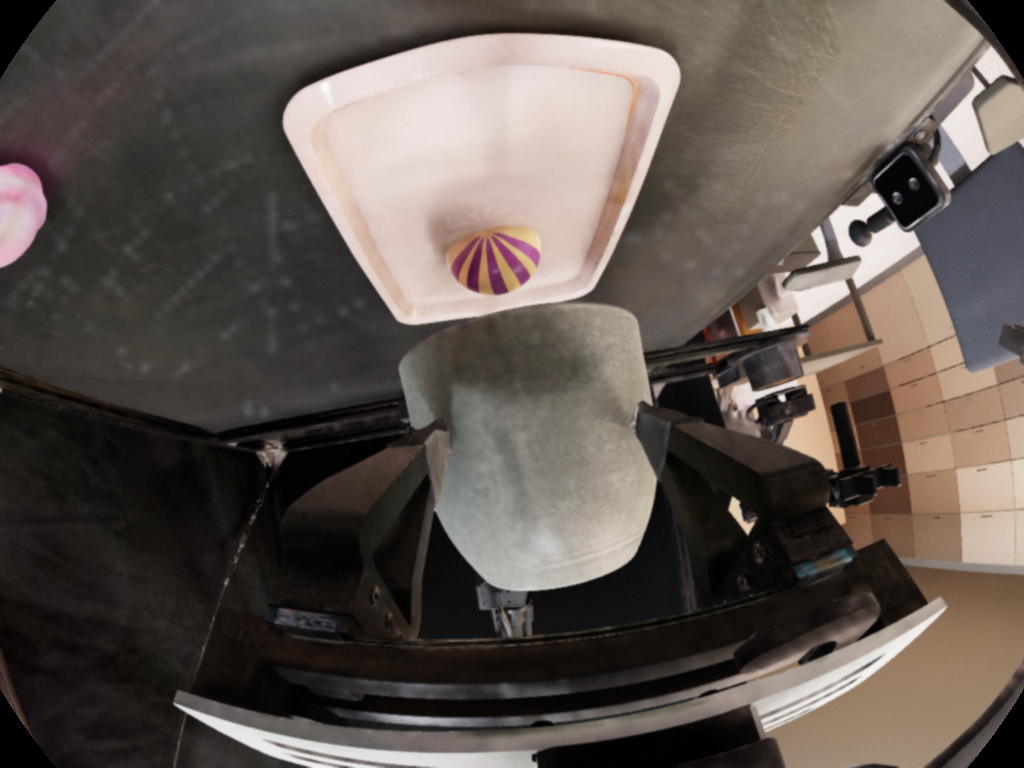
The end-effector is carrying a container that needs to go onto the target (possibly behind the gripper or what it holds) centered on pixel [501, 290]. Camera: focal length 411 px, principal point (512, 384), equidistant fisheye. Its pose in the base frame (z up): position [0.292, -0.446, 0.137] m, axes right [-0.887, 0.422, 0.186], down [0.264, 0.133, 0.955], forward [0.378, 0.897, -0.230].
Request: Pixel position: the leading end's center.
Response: (520, 350)
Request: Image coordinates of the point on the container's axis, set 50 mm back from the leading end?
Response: (539, 446)
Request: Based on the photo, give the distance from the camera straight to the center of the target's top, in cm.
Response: 23.7 cm
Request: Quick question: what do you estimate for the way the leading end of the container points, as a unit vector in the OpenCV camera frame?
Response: [-0.18, -0.96, 0.21]
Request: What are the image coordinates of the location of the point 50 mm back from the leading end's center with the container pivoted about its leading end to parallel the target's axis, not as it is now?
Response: (539, 446)
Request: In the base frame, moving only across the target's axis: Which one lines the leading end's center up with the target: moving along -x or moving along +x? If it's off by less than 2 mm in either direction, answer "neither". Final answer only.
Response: +x
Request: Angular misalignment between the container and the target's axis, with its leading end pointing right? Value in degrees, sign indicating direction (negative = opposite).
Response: 0
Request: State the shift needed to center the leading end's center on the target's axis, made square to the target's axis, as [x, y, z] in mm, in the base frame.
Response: [6.3, 7.1, 0.0]
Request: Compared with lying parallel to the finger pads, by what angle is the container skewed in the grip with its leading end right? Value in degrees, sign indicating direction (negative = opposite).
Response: -7
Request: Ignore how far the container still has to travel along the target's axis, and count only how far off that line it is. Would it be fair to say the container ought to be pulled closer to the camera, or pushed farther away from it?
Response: pushed
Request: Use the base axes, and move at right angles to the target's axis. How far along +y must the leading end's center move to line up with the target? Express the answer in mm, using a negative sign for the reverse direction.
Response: 7.1
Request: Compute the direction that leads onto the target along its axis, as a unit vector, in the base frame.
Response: [0.00, 0.00, -1.00]
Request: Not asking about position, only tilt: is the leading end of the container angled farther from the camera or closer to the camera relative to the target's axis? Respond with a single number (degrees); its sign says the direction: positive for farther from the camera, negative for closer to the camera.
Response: -1
